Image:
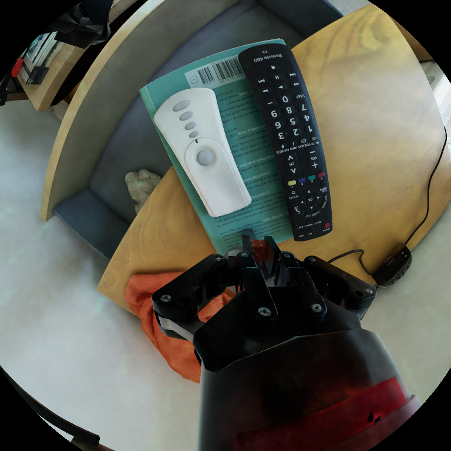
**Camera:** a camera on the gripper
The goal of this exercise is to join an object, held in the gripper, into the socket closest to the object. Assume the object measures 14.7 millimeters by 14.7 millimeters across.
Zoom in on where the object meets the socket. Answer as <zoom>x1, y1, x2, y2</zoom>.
<zoom>200, 200, 300, 300</zoom>
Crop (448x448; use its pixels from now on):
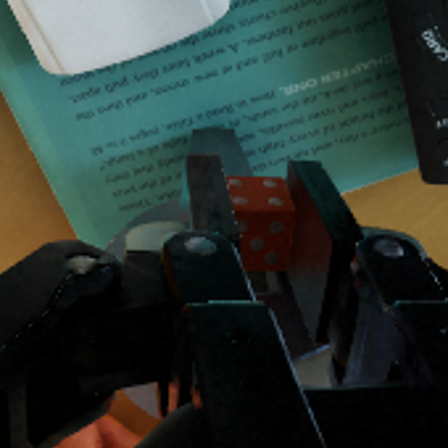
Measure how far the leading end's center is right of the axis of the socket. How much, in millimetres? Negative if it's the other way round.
+2.0
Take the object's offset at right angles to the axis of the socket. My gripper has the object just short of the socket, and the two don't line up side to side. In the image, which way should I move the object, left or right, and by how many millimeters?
Left, 2.0 mm
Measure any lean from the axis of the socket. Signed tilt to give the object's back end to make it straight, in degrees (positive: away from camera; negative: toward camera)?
-6°
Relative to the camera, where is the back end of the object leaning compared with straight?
Away from the camera
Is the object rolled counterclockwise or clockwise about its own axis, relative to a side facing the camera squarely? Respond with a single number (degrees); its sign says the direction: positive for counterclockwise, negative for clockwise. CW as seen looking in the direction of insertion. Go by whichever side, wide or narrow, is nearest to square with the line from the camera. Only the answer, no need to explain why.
+13
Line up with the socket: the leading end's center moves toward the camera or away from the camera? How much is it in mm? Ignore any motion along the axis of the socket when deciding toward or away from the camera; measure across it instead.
1.8 mm toward
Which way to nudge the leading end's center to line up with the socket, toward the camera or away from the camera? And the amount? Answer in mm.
1.8 mm toward
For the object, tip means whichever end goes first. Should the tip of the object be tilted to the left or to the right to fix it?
The tip should be tilted to the right.
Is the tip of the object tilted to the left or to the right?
The tip is tilted to the left.
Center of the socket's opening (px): x=236, y=267
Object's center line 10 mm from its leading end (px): x=252, y=212
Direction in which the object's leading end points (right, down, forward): [-0.04, 0.91, 0.42]
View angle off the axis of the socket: 50°
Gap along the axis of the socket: 2.8 mm
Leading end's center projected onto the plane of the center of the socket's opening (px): x=246, y=262
